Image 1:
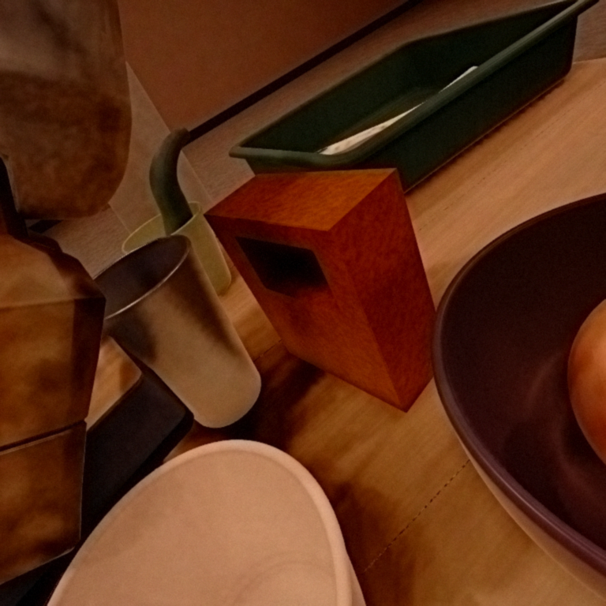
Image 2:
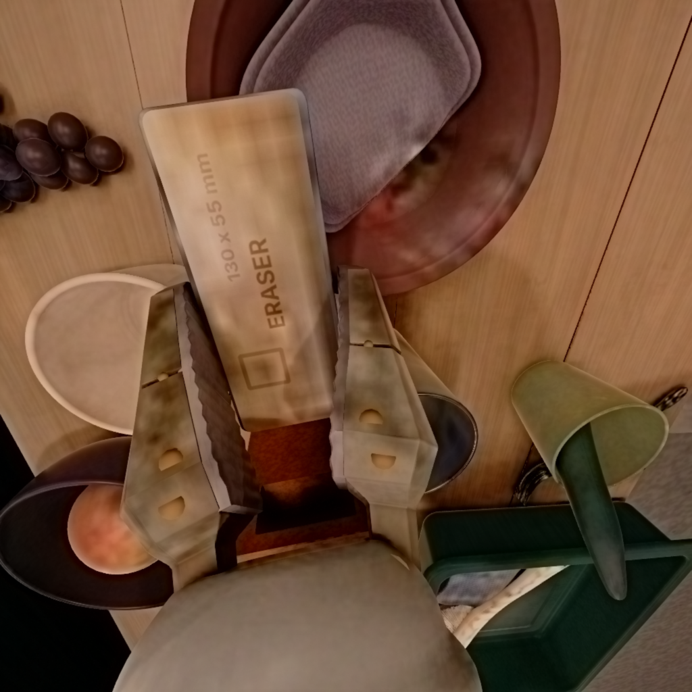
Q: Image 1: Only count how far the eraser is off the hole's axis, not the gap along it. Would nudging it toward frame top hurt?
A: Yes
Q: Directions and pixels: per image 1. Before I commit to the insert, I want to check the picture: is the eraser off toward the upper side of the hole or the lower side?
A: It's off toward the upper side in the picture.
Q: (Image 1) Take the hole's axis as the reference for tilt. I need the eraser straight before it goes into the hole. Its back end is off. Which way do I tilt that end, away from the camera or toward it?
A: Toward the camera.
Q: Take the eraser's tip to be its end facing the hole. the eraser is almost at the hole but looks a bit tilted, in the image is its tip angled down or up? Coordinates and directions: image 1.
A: its tip is angled up.
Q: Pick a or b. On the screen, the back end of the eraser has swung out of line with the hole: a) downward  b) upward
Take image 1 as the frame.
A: a
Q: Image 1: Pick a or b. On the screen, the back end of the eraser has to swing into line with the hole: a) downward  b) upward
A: b
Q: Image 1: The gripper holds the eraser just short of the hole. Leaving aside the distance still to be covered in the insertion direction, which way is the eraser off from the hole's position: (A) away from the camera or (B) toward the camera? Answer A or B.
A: A
